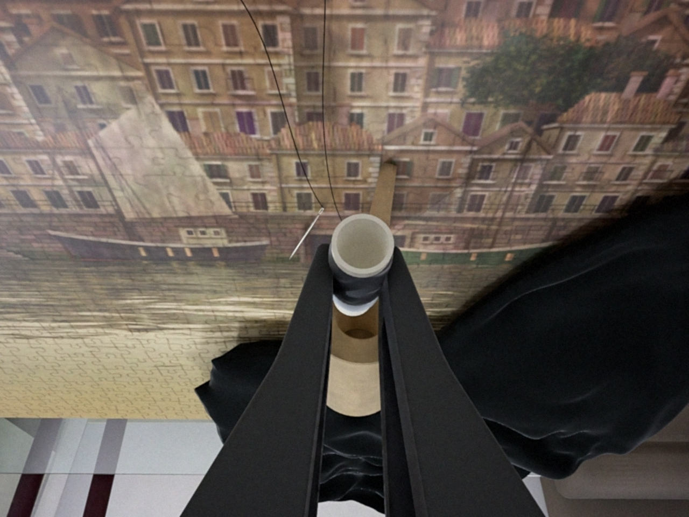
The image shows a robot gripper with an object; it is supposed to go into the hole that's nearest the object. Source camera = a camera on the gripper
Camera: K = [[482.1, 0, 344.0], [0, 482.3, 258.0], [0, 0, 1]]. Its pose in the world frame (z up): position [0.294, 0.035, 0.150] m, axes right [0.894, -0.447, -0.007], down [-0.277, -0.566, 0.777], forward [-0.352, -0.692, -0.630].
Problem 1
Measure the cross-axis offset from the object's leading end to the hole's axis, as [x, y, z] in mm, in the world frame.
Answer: [2.4, -1.3, 1.1]
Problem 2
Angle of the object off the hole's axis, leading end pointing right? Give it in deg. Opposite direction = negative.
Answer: -2
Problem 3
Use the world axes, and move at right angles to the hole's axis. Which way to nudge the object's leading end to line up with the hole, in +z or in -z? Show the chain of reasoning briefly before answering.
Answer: Move right ≈ 2.8 mm, along [0.88, -0.46, 0.07]
Move away from the camera ≈ -0.9 mm, along [0.06, -0.03, -1.00]
z: 2.8 × 0.07 + -0.9 × -1.0 = 1.1 mm
Answer: +z
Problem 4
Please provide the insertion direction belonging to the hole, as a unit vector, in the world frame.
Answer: [-0.46, -0.89, 0.00]
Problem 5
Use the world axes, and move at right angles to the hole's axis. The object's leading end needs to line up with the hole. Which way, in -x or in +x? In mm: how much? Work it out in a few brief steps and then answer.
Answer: Move right ≈ 2.8 mm, along [0.88, -0.46, 0.07]
Move away from the camera ≈ -0.9 mm, along [0.06, -0.03, -1.00]
x: 2.8 × 0.88 + -0.9 × 0.06 = 2.4 mm
Answer: +x, 2.4 mm
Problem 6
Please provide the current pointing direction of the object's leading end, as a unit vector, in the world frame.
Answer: [-0.43, -0.81, -0.40]
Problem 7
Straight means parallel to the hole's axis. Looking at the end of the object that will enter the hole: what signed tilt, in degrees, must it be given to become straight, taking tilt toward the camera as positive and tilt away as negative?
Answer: 24°
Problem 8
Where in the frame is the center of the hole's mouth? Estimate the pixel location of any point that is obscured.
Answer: [361, 316]
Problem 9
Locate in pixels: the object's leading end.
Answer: [353, 295]
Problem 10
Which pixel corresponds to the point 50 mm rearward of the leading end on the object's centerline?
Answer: [362, 246]
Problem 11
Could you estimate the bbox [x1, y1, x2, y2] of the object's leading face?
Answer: [333, 276, 373, 315]
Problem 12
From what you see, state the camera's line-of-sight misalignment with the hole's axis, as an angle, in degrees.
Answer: 32°
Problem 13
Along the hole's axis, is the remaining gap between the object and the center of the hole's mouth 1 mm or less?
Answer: no
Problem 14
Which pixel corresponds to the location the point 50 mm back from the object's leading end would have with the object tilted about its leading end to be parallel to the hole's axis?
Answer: [361, 159]
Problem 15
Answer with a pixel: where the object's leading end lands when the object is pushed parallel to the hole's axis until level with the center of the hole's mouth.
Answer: [352, 313]
